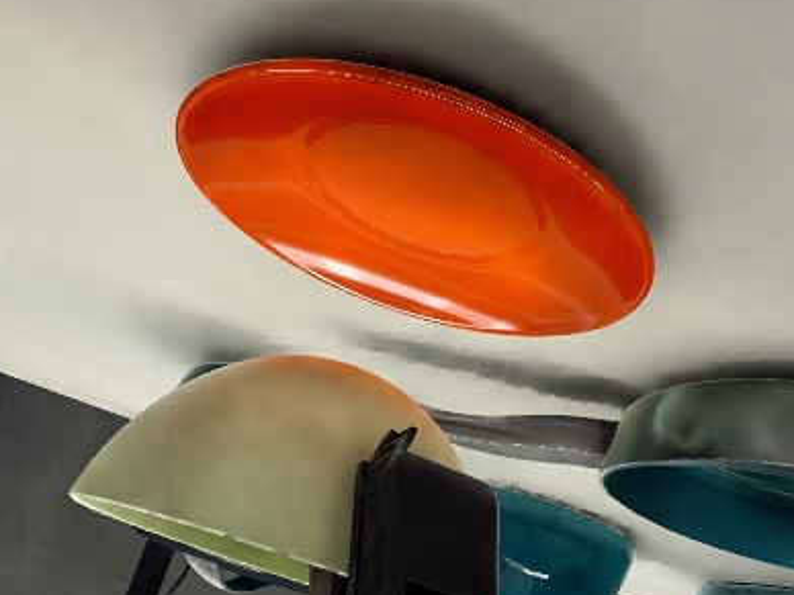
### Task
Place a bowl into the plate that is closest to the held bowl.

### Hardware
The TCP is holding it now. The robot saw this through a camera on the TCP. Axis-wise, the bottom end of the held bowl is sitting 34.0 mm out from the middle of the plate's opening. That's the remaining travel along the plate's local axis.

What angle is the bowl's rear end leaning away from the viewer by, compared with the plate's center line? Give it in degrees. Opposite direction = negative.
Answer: -1
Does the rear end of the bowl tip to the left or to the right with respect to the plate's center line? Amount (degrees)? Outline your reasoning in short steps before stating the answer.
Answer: Leading end at (350, 377)
30 mm back along its center line: (302, 518)
If it were straight, that would be at (300, 517)
The difference has a component of 2.2 px to the right
At about 5.17 px/mm, that's 2.2 / 5.17 = 0.4 mm
Its rear end leans asin(0.4 / 30) = 1° that way, so its leading end points to the left
So: 1° right
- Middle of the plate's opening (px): (417, 233)
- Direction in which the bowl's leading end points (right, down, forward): [0.30, -0.93, 0.19]
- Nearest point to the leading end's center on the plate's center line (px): (364, 382)
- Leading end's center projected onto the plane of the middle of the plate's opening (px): (404, 228)
